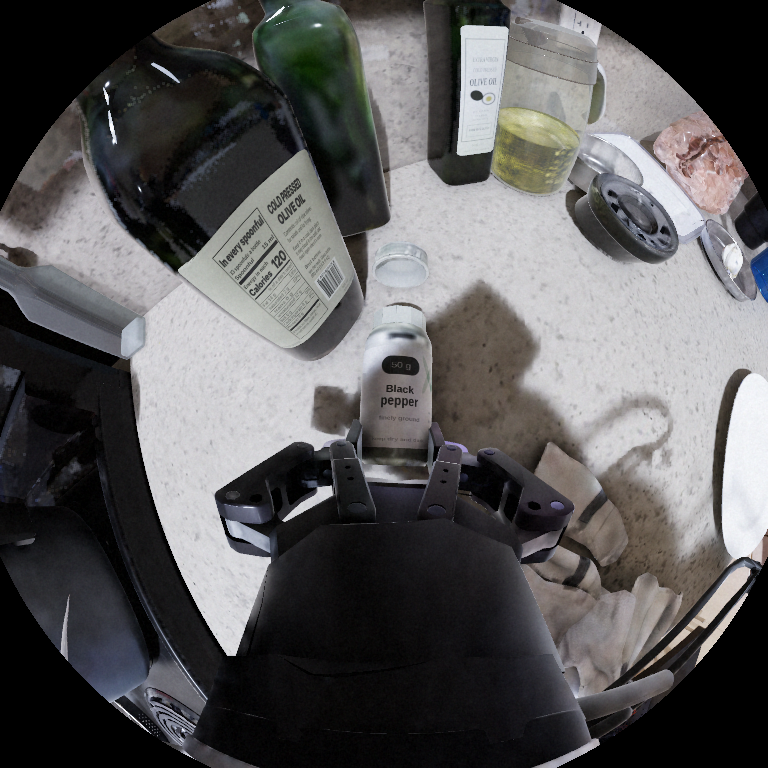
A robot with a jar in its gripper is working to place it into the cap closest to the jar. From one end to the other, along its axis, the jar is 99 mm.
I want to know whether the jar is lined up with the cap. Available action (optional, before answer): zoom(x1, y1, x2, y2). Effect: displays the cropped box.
zoom(240, 160, 570, 490)
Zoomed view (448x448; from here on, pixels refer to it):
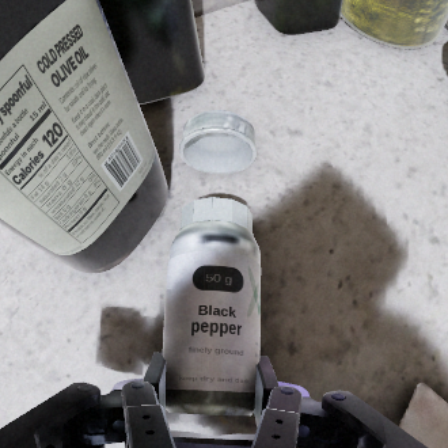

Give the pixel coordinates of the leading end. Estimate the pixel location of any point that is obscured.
[216, 215]

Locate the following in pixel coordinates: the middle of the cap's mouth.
[218, 153]

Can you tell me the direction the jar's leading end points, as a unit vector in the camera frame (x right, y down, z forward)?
[0.05, -0.96, 0.26]

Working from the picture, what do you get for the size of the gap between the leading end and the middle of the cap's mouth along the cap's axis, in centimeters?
3.66 cm

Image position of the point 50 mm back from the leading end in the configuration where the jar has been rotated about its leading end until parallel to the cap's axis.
[212, 310]

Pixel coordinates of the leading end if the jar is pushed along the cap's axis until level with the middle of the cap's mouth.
[218, 157]

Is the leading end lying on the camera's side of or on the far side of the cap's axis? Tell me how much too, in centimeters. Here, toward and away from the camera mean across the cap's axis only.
Far side, 0.45 cm

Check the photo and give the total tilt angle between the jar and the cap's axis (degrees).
1 degree
